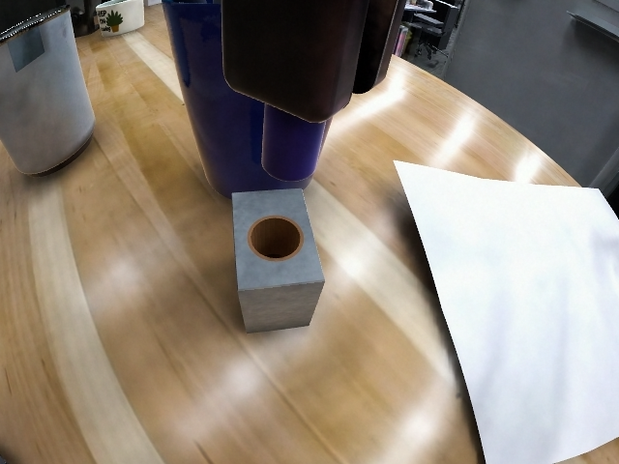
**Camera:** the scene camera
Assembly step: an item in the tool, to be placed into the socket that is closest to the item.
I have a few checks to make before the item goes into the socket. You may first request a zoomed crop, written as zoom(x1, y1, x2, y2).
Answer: zoom(130, 60, 380, 310)
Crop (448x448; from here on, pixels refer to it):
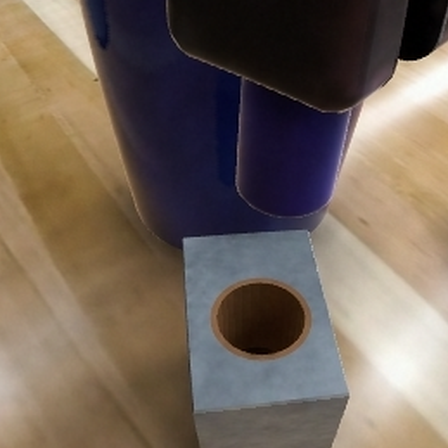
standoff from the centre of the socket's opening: 28.7 mm
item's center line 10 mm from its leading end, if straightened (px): [291, 121]

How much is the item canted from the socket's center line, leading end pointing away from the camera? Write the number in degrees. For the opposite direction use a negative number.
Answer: 0
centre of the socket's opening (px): [261, 317]
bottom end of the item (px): [284, 186]
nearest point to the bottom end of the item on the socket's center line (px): [268, 184]
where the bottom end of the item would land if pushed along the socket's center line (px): [273, 319]
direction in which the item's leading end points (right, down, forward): [-0.15, 0.60, 0.78]
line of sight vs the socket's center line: 36°
